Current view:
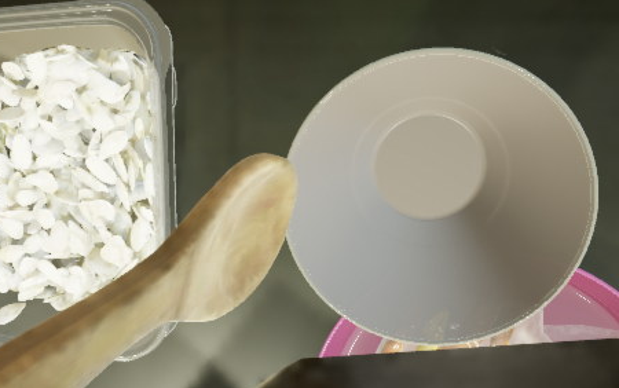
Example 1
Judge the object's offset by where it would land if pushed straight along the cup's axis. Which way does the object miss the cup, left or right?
left
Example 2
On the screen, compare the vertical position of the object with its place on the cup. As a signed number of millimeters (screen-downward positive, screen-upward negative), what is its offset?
+4.4 mm
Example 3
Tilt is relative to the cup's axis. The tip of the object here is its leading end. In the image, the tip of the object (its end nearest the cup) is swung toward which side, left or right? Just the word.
right
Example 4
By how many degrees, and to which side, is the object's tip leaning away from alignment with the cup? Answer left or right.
4 degrees, right
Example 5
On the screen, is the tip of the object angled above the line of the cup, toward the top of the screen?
Yes
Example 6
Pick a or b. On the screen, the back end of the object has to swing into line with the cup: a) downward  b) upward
b
